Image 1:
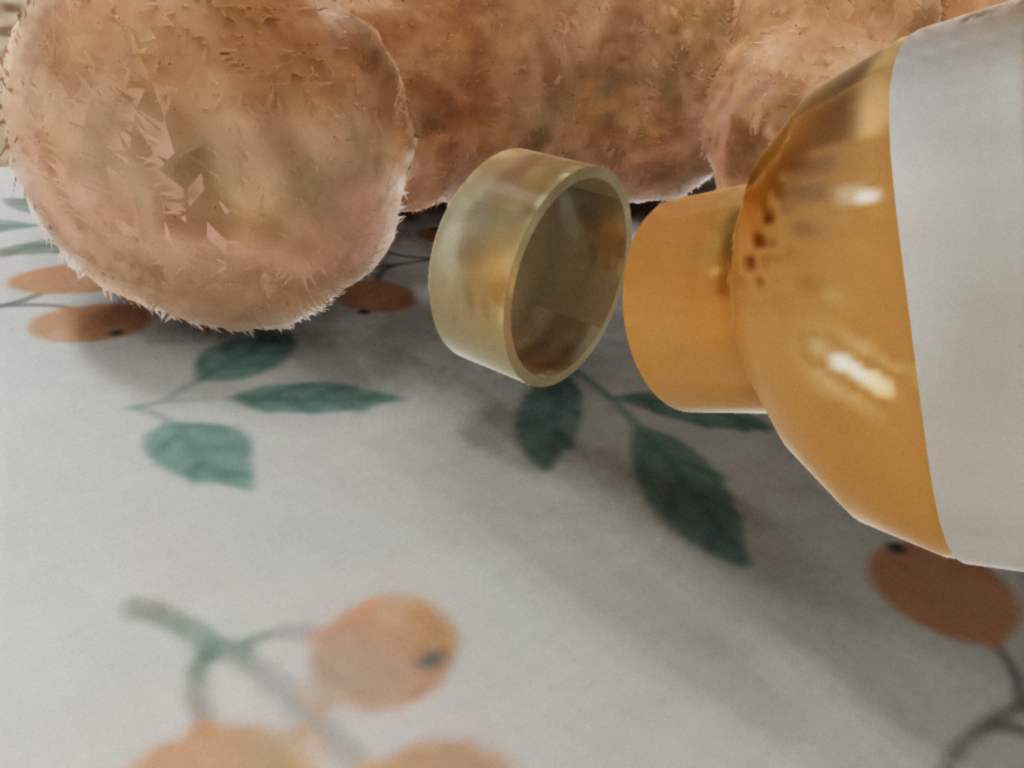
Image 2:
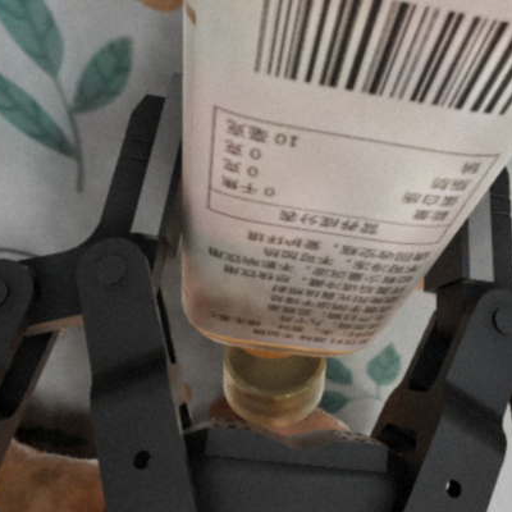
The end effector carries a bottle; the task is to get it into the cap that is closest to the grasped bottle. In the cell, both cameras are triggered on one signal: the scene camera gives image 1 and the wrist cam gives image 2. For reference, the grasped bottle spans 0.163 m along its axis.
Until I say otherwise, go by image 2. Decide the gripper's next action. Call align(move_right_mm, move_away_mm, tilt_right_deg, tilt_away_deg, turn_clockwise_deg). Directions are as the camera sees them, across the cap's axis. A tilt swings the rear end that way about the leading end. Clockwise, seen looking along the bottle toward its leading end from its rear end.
align(2.2, 1.2, -6, 24, 0)
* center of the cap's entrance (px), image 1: [573, 280]
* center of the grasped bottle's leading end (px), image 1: [690, 305]
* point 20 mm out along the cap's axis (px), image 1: [674, 313]
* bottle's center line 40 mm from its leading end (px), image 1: [951, 280]
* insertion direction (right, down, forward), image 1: [-0.79, -0.33, 0.51]
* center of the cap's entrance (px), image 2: [275, 351]
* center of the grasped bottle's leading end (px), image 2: [271, 310]
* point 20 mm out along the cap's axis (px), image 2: [277, 311]
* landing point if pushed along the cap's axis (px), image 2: [269, 353]
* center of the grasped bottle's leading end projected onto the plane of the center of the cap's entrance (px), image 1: [580, 271]
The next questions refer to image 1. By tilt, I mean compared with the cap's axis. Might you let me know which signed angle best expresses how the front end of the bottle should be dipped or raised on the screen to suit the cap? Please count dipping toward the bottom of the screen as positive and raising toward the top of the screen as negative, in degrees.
-19°
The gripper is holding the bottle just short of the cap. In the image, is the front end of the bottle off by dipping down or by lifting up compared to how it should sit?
down
